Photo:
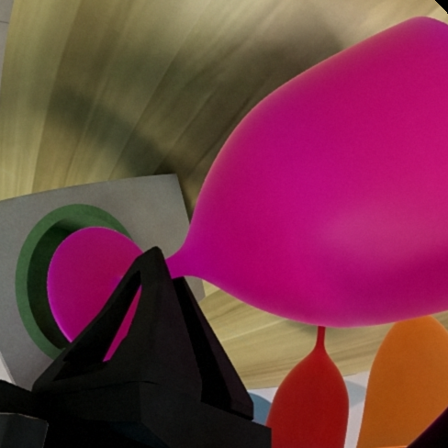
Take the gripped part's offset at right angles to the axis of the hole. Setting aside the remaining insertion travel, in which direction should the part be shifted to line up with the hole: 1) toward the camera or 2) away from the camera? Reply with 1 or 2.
1
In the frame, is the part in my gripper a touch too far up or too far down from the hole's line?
down
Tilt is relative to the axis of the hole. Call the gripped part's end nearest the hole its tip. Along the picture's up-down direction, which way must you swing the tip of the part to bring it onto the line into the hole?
Upward
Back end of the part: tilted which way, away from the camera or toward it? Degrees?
Toward the camera, 5.8°
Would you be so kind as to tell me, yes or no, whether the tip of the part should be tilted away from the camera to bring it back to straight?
No
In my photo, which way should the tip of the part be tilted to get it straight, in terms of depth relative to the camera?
Toward the camera
